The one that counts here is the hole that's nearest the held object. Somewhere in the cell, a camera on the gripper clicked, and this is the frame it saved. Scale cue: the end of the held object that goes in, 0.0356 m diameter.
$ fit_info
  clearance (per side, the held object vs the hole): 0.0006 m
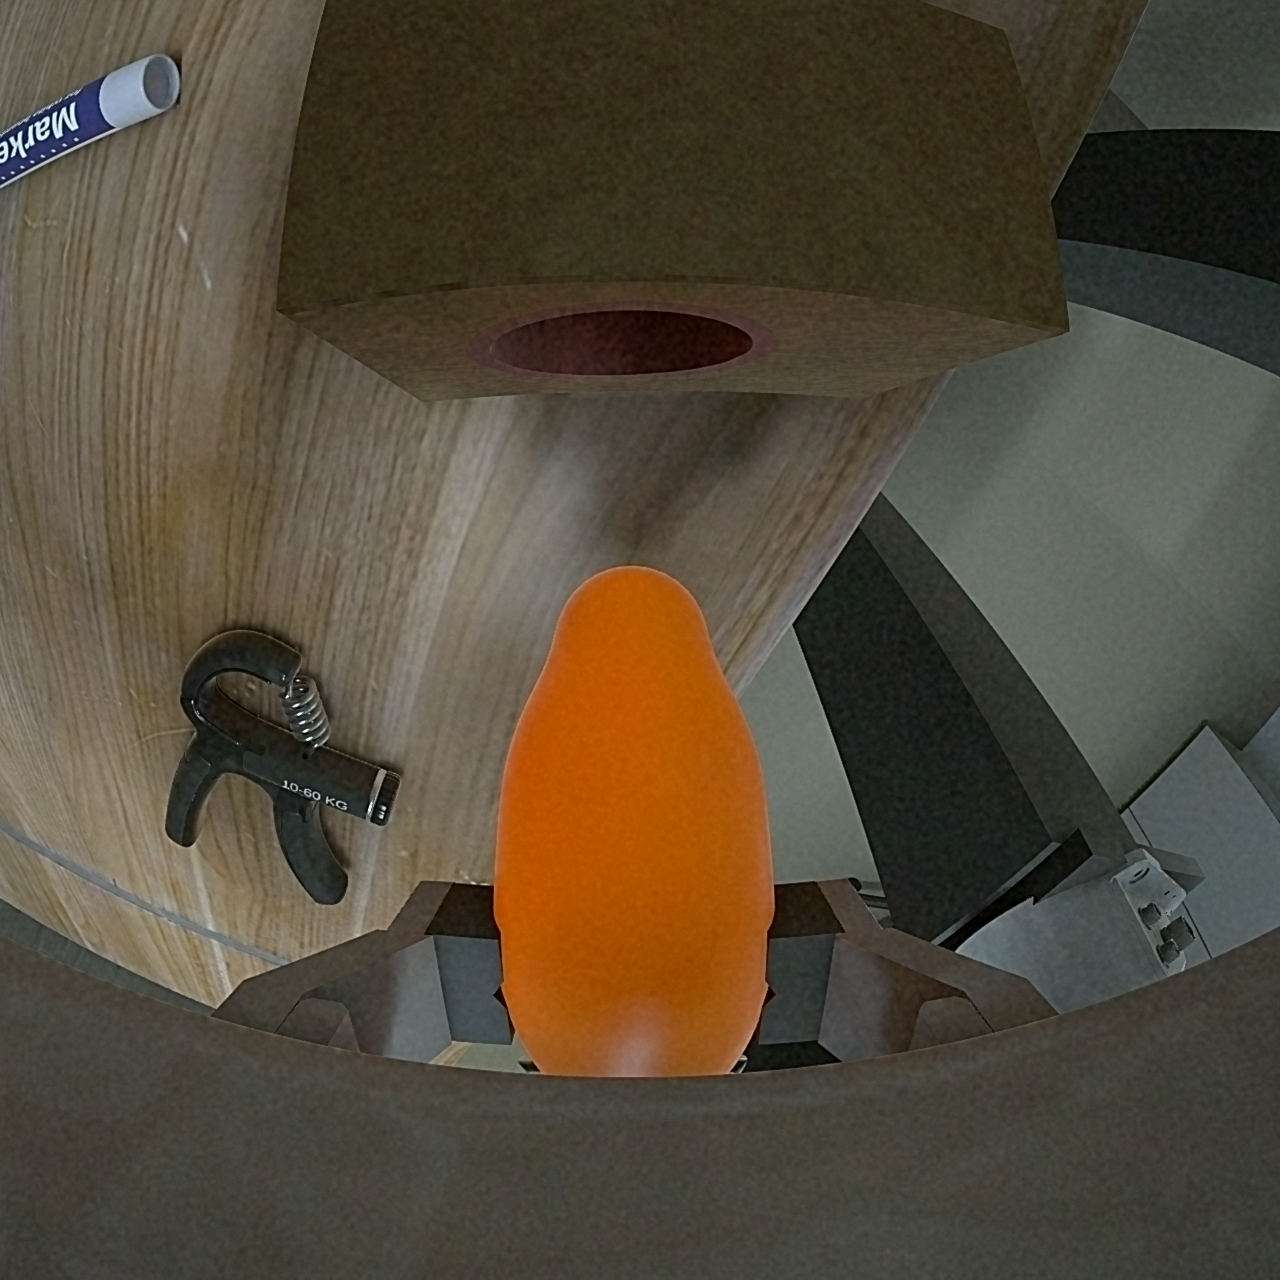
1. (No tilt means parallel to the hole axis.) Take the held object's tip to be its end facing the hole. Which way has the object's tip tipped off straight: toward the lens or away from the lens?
Away from the lens, by 23.0°.
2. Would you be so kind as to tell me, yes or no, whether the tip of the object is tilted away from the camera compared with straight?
Yes
